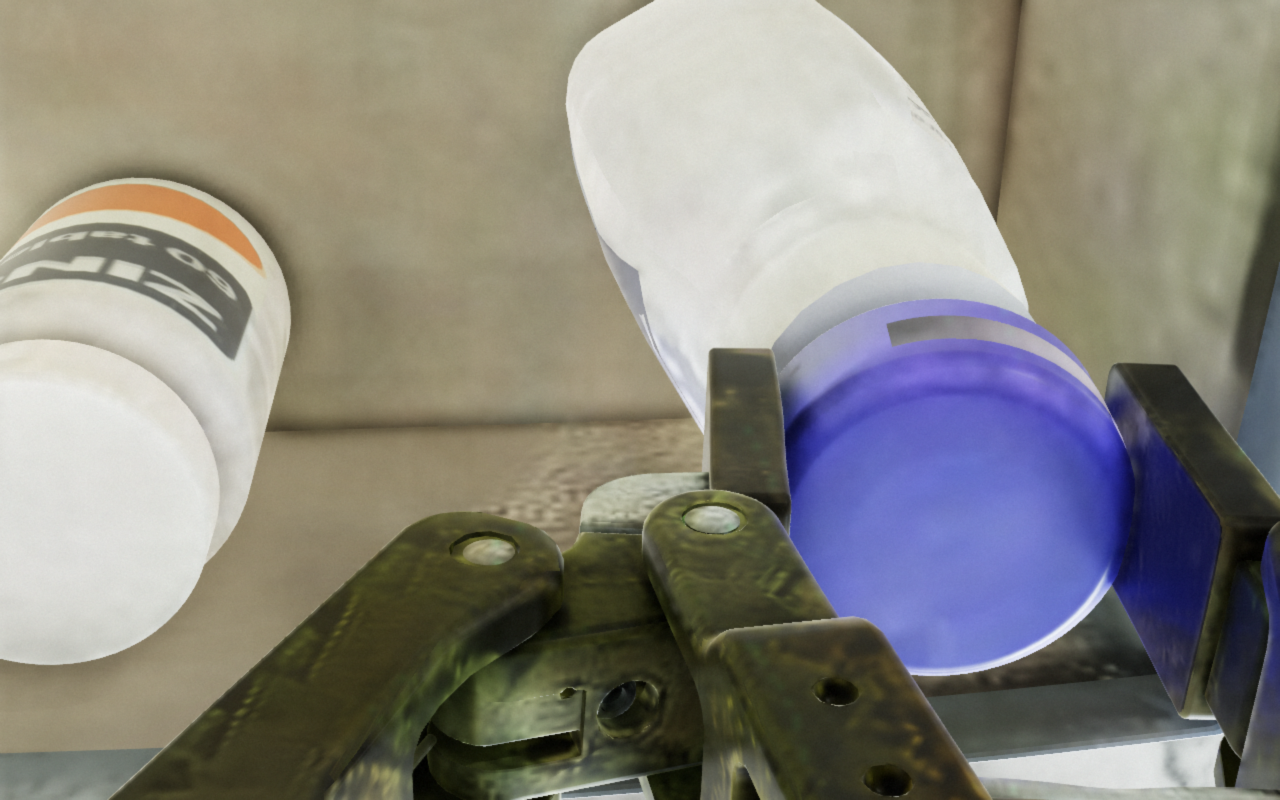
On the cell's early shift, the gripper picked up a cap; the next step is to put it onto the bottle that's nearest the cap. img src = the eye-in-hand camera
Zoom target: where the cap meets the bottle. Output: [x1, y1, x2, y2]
[650, 200, 1210, 760]
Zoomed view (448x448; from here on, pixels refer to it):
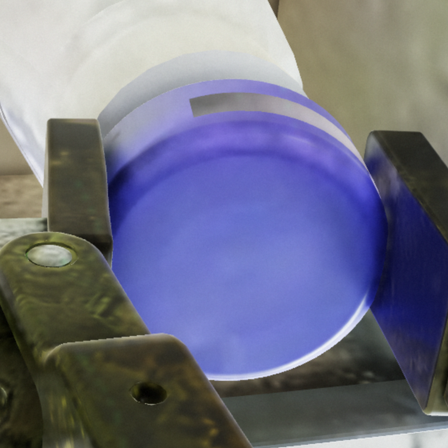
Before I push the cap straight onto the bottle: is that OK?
No. Swing the cap's rear end 9 degrees right and 4 degrees up in the image, pivoting on its leading end. Shift the cap 0.9 mm left and 3.0 mm up in the image. Then slide it straight on.
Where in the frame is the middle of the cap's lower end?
(219, 203)
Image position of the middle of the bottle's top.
(203, 167)
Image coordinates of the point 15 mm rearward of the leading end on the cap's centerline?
(235, 258)
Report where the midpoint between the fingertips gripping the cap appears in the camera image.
(223, 183)
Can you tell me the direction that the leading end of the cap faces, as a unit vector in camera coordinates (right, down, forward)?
[0.04, -0.45, 0.89]
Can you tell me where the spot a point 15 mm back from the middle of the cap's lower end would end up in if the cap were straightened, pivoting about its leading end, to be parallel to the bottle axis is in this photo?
(253, 251)
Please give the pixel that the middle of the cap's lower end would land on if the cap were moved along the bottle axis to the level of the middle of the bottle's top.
(208, 186)
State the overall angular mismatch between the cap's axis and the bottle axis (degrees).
10 degrees
